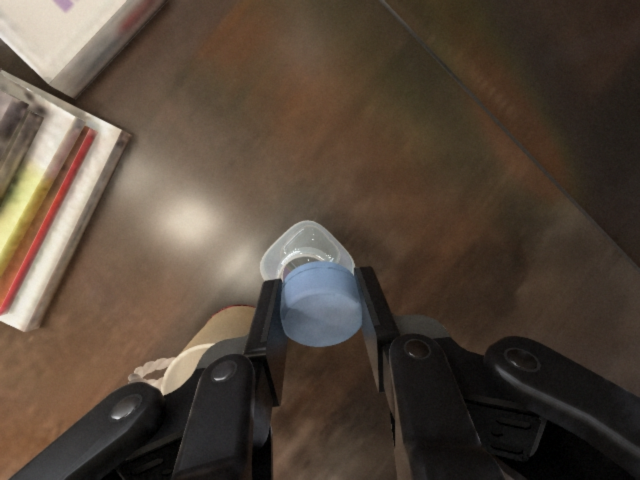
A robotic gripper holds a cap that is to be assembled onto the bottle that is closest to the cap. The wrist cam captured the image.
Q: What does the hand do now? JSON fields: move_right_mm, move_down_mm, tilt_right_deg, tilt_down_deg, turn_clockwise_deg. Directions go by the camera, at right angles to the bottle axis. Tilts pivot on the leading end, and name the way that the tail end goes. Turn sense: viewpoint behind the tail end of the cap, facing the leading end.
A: {"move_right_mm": -6.3, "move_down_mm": 0.3, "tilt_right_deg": -3, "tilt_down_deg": -31, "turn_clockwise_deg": 0}
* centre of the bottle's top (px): [305, 283]
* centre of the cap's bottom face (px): [319, 290]
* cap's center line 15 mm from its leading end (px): [322, 320]
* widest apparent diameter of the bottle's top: 58 px
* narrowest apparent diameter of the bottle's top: 57 px
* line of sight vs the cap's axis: 44.3 degrees
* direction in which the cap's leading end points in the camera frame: [-0.07, -0.54, 0.84]

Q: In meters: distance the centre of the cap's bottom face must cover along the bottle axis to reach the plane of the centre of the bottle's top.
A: Unclear from nearly end-on: roughly 0.0130 to 0.0260 m. A look from the side would help.
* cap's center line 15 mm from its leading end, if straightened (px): [320, 300]
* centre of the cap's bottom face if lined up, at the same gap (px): [304, 291]
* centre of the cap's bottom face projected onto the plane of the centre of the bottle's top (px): [318, 283]
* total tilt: 31.0 degrees
